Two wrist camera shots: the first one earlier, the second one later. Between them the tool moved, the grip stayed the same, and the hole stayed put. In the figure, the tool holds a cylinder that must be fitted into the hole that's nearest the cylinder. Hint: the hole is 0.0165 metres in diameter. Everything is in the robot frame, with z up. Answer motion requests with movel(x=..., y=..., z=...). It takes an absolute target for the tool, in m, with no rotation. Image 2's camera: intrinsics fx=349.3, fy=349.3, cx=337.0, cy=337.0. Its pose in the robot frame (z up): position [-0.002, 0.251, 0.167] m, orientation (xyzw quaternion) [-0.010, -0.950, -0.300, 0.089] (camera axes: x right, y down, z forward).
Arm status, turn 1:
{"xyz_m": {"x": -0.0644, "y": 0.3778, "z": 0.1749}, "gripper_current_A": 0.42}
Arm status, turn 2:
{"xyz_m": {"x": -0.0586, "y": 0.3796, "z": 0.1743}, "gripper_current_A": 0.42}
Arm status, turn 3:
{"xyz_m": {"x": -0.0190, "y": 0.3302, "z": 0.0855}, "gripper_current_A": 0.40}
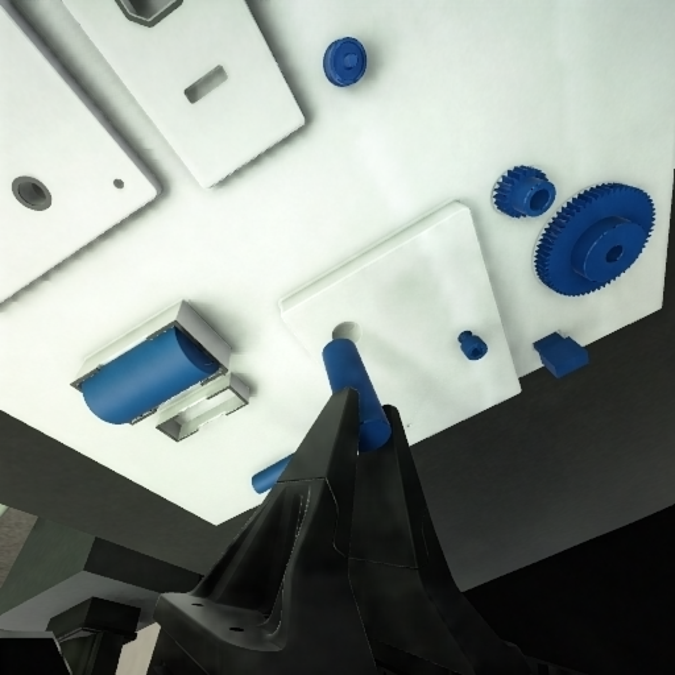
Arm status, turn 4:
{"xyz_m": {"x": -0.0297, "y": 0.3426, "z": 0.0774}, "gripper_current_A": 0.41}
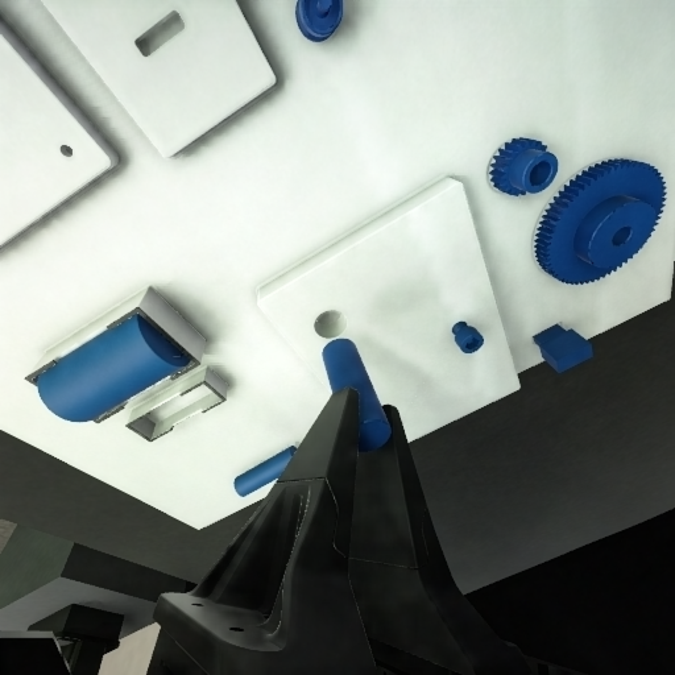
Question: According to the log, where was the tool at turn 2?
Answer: {"x": -0.0586, "y": 0.3796, "z": 0.1743}
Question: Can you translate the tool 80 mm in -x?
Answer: movel(x=-0.1097, y=0.3426, z=0.0774)
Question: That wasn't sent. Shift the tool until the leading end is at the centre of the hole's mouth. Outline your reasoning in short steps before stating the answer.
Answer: Now at {"x": -0.0297, "y": 0.3426, "z": 0.0774}
Move by {"x": 0.0001, "y": 0.0001, "z": -0.0233}
x: -0.0297 + 0.0001 = -0.0296
y: 0.3426 + 0.0001 = 0.3427
z: 0.0774 - 0.0233 = 0.0541
=> movel(x=-0.0296, y=0.3427, z=0.0541)
